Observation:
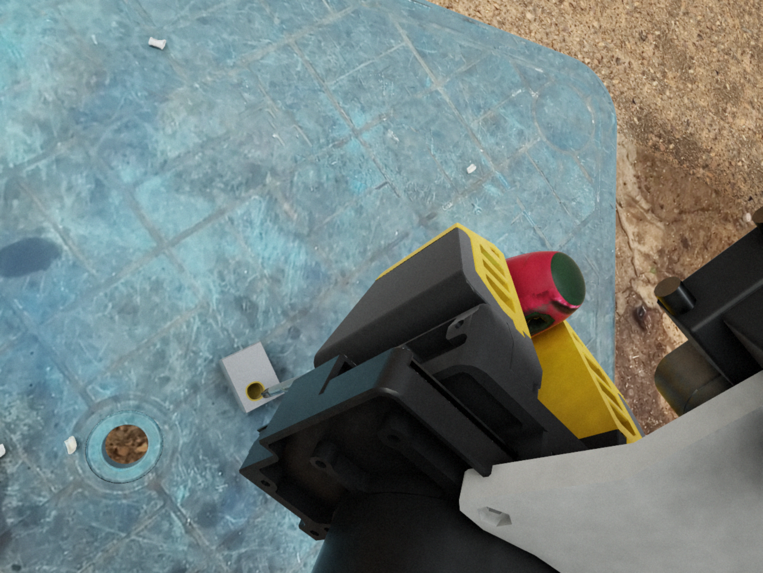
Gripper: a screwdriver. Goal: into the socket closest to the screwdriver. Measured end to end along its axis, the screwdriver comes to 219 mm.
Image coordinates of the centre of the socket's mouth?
(255, 391)
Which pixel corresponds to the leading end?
(262, 394)
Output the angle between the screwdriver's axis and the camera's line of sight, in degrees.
27°
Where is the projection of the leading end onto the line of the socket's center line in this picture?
(258, 391)
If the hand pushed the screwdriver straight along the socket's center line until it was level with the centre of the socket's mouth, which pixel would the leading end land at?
(259, 394)
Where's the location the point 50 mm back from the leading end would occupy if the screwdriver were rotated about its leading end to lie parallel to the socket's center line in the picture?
(277, 397)
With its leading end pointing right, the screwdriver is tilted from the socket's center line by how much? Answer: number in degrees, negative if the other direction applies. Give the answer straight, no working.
-17
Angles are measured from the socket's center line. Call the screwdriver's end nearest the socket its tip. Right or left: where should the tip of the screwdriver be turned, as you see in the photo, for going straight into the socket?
right
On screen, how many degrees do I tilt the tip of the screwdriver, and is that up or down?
11°, up
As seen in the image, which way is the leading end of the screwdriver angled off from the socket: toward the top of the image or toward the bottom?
bottom
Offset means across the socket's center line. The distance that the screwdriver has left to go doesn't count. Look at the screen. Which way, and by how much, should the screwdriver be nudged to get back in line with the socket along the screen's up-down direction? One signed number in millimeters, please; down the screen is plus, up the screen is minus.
-2 mm
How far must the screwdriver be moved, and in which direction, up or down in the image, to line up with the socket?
2 mm up
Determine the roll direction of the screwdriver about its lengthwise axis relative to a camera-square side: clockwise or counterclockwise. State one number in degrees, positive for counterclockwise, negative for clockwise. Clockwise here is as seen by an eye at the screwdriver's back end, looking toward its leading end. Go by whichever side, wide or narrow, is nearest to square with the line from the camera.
+20
